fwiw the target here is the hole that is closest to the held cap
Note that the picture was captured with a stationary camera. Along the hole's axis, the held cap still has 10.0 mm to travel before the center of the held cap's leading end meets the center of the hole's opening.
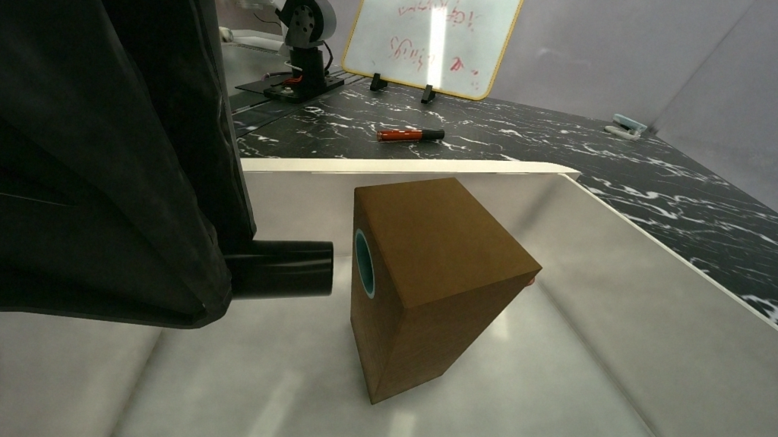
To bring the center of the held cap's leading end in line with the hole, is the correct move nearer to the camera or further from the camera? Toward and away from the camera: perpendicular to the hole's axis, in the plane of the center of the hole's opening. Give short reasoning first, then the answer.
Leading end at [332, 268], hole at [363, 263]
Gap along the axis ≈ 10.0 mm
Pushed straight in, it lands at [365, 261]
Its miss has a component of 2.2 px nearer to the camera
Scale that way ≈ 0.67 px/mm
Offset = 2.2 / 0.67 = 3.3 mm
So: Further

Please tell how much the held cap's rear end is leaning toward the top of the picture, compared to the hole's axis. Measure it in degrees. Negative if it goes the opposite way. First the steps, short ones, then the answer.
Leading end at [332, 268]
20 mm back along its center line: [255, 269]
If it were straight, that would be at [254, 284]
The difference has a component of 15.0 px toward the top of the picture
At about 3.83 px/mm, that's 15.0 / 3.83 = 3.9 mm
Its rear end leans asin(3.9 / 20) = 11° that way, so its leading end points toward the bottom of the picture
So: 11
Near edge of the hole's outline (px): [370, 261]
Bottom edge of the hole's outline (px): [369, 294]
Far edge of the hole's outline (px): [358, 264]
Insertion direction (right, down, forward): [0.93, -0.15, 0.33]
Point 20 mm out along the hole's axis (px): [296, 277]
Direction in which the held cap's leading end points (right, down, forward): [0.96, 0.04, 0.27]
